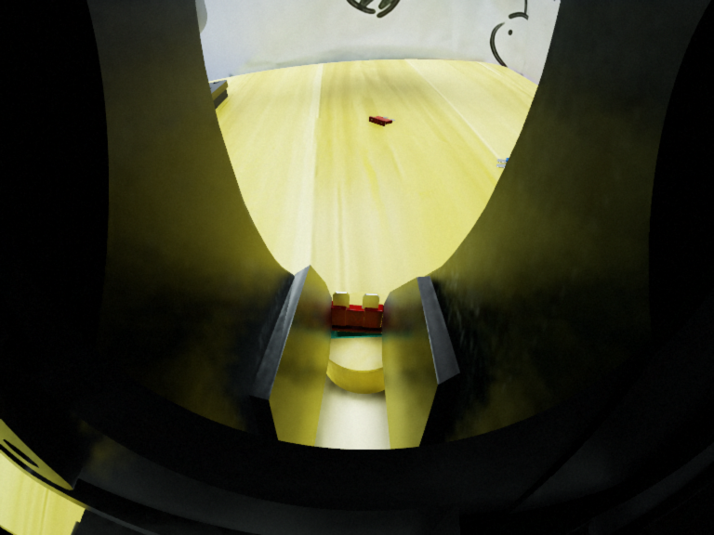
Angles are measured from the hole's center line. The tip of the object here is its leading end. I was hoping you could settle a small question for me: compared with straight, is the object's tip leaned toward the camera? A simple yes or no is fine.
No

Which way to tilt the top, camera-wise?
Away from the camera.

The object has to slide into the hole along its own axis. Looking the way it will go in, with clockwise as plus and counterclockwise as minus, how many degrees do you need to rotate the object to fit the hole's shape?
-3.8°

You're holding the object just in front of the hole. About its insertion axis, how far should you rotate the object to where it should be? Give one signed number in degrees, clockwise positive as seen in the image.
-3.8°

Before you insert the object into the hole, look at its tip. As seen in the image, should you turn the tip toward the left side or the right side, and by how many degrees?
The right side, 4.7 degrees

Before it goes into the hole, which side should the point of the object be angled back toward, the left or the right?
It should be angled back toward the right.

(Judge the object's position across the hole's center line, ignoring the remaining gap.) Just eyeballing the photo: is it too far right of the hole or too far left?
It's too far left.

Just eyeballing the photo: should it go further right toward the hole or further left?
It should go further right.

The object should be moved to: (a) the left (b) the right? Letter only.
b
